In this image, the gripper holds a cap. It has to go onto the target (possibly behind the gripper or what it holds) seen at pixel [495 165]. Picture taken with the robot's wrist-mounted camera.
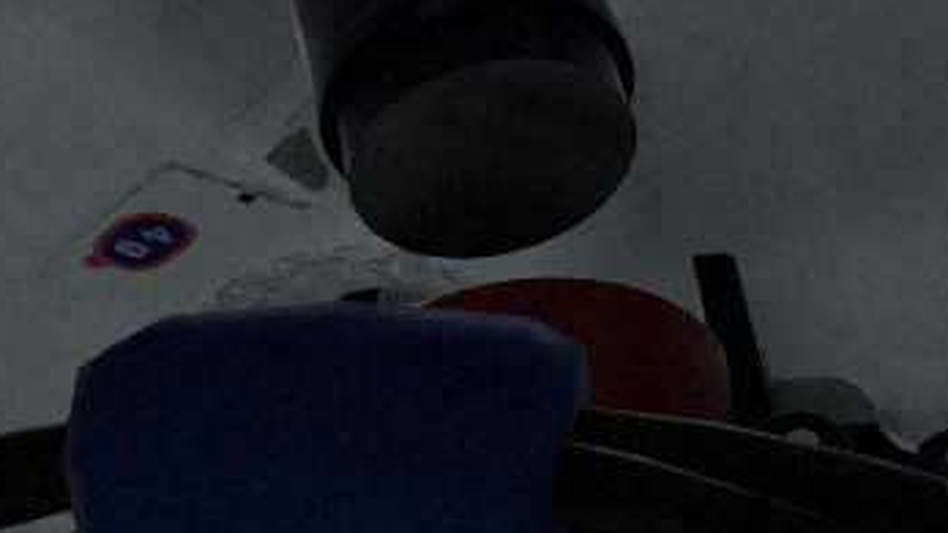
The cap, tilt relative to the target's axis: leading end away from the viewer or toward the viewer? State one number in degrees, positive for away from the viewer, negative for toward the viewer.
+2
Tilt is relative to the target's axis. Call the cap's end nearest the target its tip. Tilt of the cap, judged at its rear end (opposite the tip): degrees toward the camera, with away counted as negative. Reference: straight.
2°
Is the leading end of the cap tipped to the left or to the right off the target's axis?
right
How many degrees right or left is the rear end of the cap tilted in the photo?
10° left.
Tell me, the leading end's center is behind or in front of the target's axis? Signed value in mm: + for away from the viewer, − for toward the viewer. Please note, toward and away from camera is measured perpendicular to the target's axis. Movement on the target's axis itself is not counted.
+12.6
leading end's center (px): (539, 389)
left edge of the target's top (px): (350, 203)
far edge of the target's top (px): (516, 251)
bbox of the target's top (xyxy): [348, 58, 636, 259]
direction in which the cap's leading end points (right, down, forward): [-0.06, -0.69, 0.72]
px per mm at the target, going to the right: 7.0
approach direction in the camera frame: [-0.22, -0.68, 0.70]
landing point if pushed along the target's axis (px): (497, 221)
